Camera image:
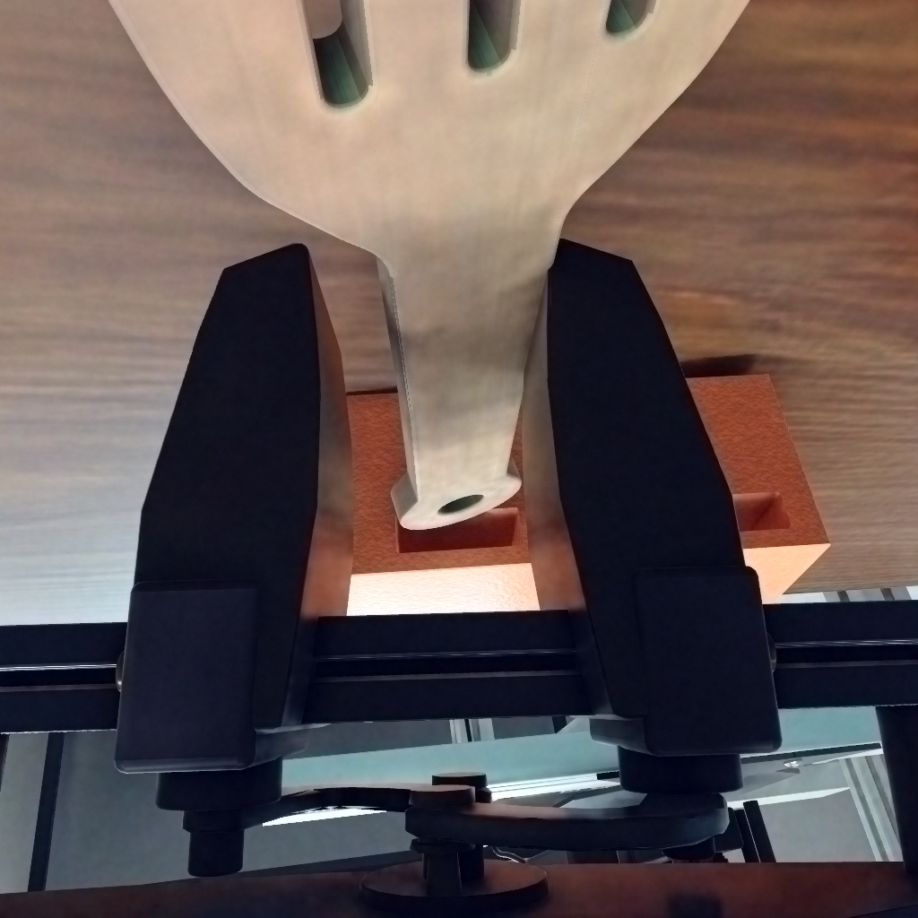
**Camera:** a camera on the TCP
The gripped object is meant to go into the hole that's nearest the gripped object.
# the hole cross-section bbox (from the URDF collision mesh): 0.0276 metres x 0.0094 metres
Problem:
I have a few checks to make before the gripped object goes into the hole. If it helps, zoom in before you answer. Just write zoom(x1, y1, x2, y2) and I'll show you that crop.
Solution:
zoom(180, 140, 670, 630)
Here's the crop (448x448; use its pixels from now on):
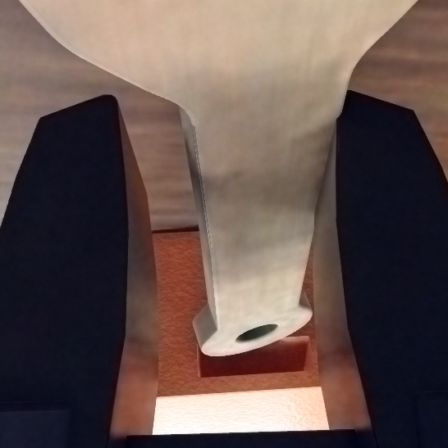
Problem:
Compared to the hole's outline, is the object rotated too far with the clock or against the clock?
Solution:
against
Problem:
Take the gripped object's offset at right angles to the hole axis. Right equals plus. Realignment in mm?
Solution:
1 mm
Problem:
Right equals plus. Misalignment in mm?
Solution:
-1 mm
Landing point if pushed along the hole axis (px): (251, 349)
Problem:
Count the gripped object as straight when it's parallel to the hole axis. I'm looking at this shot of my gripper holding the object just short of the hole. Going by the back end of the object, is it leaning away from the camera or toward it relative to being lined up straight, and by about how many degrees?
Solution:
Toward the camera, 12°
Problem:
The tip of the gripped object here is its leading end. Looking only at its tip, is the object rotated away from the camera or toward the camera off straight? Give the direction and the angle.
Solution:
Away from the camera, 12°
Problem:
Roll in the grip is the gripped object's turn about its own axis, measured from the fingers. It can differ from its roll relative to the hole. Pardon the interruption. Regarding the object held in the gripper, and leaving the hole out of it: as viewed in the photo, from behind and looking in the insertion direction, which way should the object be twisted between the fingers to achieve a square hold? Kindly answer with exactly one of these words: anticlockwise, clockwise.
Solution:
clockwise
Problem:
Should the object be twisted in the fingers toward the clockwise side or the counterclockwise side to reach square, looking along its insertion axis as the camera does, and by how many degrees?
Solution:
the clockwise side, 17 degrees
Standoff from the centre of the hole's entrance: 0.007 m
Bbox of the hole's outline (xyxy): [196, 335, 314, 377]
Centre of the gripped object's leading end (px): (252, 335)
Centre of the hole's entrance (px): (254, 356)
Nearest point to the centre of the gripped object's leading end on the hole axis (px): (255, 341)
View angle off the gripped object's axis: 16°
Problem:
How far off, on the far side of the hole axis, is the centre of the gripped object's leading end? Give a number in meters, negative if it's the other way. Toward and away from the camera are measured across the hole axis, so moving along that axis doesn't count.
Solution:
0.002
